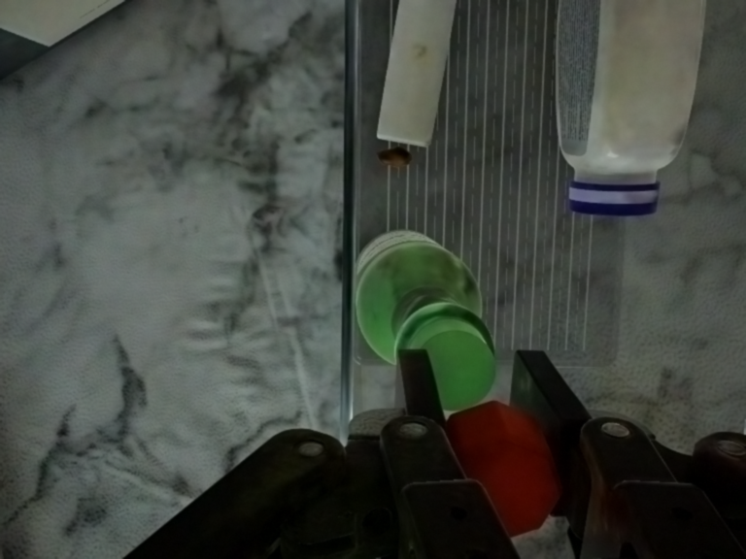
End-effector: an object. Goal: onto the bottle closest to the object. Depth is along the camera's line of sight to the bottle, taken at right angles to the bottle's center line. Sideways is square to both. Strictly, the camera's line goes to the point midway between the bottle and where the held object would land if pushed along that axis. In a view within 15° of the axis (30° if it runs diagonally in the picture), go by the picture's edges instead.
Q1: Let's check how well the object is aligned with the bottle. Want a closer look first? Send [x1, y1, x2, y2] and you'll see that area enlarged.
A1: [360, 280, 620, 540]
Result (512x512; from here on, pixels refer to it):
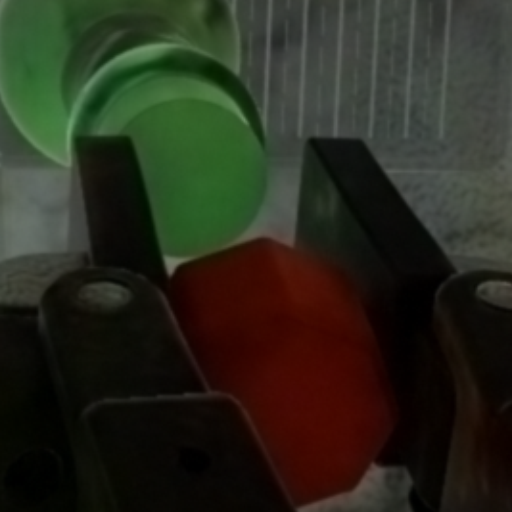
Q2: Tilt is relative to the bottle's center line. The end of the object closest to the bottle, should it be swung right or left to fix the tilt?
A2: It should be swung left.
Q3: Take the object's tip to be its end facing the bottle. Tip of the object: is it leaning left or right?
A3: Right.
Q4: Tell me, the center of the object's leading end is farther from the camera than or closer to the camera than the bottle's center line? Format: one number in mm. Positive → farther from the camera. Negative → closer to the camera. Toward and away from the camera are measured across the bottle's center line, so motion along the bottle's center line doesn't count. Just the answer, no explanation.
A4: 6.8
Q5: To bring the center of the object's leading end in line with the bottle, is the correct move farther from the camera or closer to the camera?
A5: closer
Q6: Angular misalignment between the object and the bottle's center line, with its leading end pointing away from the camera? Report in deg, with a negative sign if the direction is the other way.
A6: -9
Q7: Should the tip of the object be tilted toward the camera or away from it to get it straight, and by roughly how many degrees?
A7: Away from the camera, 9°
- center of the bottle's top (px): (185, 179)
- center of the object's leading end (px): (254, 341)
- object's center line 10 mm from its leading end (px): (273, 398)
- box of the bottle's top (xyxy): [104, 98, 268, 259]
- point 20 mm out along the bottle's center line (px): (212, 227)
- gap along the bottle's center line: 37.0 mm
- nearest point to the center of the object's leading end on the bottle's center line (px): (241, 278)
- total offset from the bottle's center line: 7.1 mm
